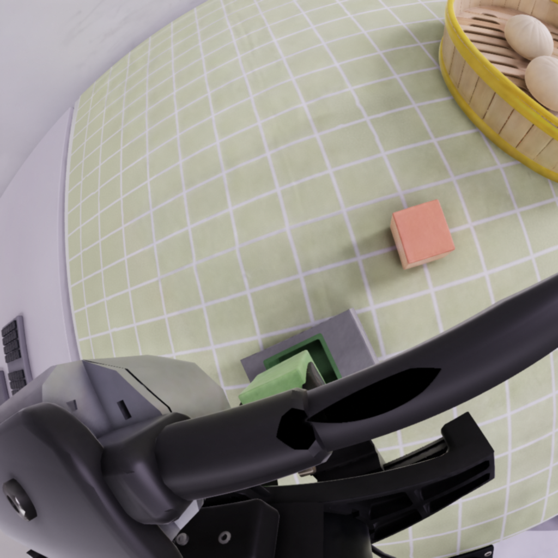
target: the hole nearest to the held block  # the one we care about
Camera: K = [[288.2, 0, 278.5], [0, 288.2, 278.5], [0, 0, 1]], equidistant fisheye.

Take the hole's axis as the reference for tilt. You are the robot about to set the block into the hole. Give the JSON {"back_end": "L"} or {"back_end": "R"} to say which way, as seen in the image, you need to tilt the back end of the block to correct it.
{"back_end": "L"}
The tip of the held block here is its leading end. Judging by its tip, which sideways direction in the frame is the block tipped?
Left
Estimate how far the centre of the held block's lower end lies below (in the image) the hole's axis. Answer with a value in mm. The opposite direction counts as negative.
0
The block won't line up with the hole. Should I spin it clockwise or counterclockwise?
Spin it 2° clockwise.
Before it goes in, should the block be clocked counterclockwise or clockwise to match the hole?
clockwise
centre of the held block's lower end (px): [294, 387]
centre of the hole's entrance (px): [304, 377]
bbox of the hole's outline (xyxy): [266, 338, 344, 412]
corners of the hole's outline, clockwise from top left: [266, 361], [318, 338], [344, 392], [290, 412]
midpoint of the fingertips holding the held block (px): [288, 385]
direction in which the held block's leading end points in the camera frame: [0.23, 0.02, 0.97]
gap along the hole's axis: 22 mm
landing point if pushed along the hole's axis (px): [303, 377]
